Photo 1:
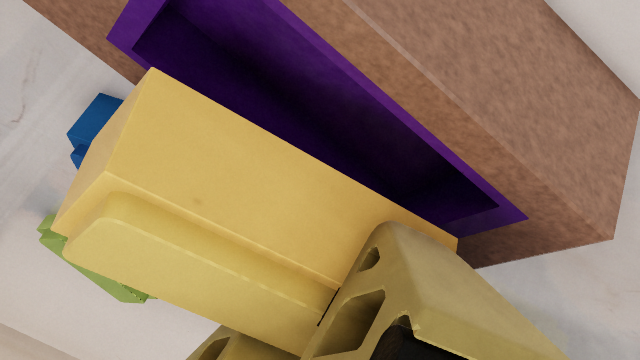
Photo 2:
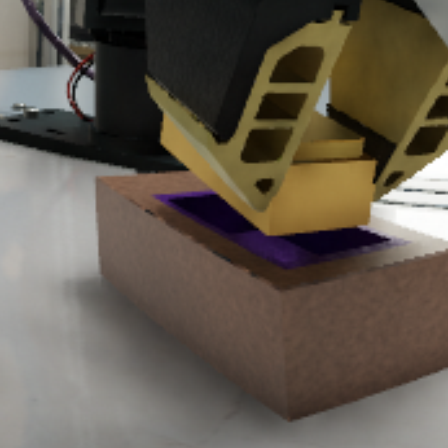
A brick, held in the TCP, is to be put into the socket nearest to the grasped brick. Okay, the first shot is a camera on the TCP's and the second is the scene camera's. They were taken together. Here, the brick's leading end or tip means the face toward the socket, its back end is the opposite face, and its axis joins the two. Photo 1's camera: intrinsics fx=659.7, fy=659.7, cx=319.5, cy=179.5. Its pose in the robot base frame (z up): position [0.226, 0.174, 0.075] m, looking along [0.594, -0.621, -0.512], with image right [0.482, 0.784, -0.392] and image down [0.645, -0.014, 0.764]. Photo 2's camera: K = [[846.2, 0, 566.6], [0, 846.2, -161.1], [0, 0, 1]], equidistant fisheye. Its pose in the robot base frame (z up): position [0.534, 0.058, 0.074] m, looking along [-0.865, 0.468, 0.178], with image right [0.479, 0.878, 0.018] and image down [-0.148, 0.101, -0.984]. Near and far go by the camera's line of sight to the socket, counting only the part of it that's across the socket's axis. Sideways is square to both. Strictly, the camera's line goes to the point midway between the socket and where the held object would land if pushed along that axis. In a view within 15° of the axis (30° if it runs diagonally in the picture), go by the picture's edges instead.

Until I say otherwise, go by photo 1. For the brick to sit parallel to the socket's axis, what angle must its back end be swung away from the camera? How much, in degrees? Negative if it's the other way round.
0
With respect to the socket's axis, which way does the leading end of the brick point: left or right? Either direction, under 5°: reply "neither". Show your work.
Leading end at (276, 189)
20 mm back along its center line: (246, 287)
If it were straight, that would be at (226, 279)
The difference has a component of 21.8 px right
At about 5.8 px/mm, that's 21.8 / 5.8 = 3.8 mm
Its back end leans asin(3.8 / 20) = 11° that way, so its leading end points left
So: left
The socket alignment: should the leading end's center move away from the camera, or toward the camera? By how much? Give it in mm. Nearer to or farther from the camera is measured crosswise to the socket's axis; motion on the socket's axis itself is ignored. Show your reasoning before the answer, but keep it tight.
Photo 1: leading end at (276, 189), socket at (309, 125)
Photo 2: leading end at (256, 183), socket at (271, 220)
Let g be the gap along the axis, d the offset away from photo 1's camera, and s the offset to the right in photo 1
s ≈ 0.3 mm
In photo 1 it looks 13.6 mm out along the axis: 0.82 g + 0.57 d = 13.6
In photo 2 it looks 10.4 mm out along the axis: 0.96 g - 0.21 d - 0.18 s = 10.4
Solving: g = 12.3 mm, d = 6.2 mm
So: toward, 6.2 mm
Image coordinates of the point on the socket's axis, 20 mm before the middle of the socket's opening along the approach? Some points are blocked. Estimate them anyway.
(263, 208)
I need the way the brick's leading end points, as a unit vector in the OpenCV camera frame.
[0.22, -0.84, 0.49]
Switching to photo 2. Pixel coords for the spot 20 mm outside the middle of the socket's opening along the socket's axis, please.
(269, 154)
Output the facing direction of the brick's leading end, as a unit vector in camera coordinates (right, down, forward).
[-0.19, 0.98, -0.11]
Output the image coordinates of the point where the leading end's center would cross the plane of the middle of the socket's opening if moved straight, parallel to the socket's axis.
(257, 224)
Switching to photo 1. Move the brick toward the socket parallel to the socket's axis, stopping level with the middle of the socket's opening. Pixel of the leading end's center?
(302, 141)
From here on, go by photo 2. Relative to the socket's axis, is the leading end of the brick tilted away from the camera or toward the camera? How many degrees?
away, 7°
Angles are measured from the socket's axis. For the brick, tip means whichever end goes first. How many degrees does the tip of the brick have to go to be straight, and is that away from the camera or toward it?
7°, toward the camera
